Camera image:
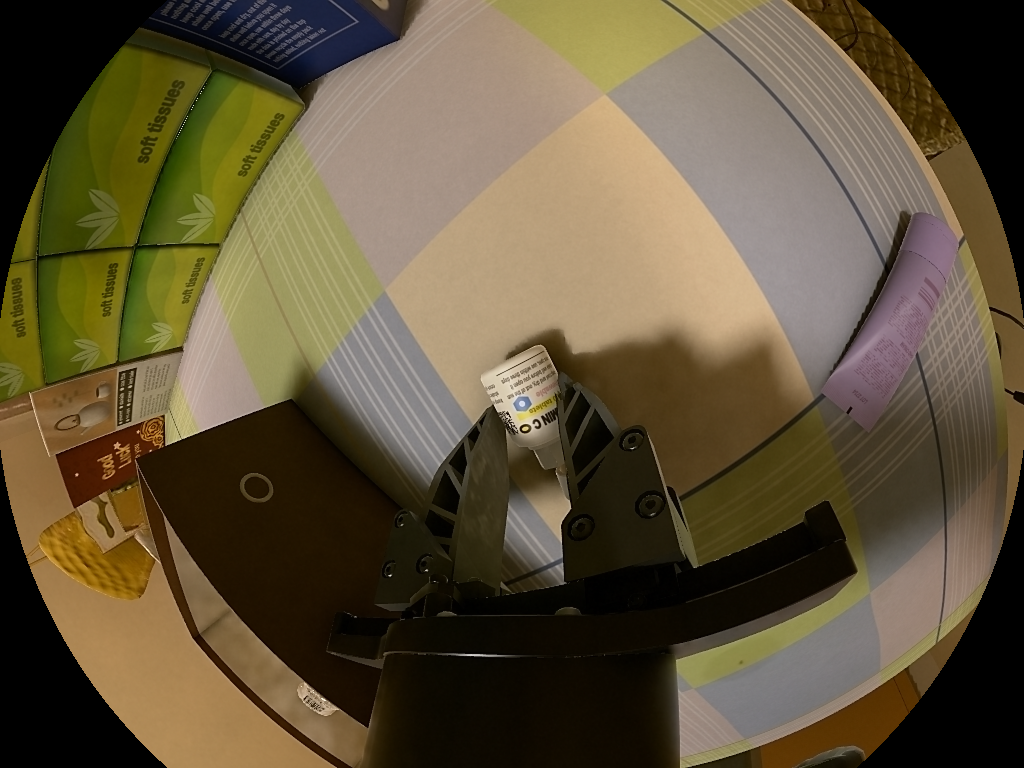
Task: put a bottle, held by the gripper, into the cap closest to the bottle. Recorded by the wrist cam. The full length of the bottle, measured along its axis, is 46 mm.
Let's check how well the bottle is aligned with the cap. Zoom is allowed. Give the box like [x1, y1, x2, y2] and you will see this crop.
[430, 290, 650, 510]
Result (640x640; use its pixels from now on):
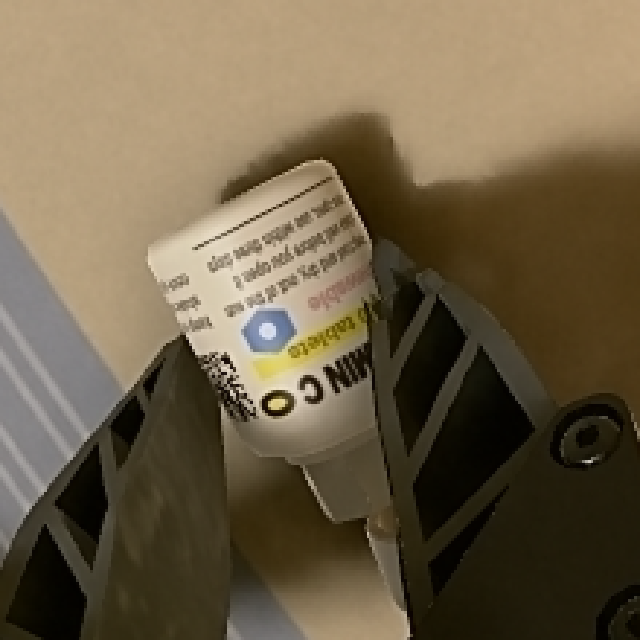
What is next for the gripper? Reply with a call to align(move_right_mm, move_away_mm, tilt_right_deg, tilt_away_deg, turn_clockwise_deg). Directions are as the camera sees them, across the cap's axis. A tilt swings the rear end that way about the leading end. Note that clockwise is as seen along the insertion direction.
align(7.6, 2.3, 8, -1, 0)
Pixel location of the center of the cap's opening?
(440, 501)
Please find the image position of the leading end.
(380, 488)
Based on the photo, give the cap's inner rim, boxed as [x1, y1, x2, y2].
[376, 472, 503, 534]
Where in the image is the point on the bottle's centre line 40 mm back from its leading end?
(252, 237)
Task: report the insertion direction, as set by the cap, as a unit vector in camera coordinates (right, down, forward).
[0.33, 0.94, 0.10]
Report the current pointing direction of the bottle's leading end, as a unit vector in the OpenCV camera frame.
[0.46, 0.89, 0.07]
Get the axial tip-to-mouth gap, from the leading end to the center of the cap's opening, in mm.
6 mm
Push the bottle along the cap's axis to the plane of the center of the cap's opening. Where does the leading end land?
(392, 524)
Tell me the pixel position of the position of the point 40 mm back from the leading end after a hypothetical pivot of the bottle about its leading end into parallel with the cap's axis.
(288, 222)
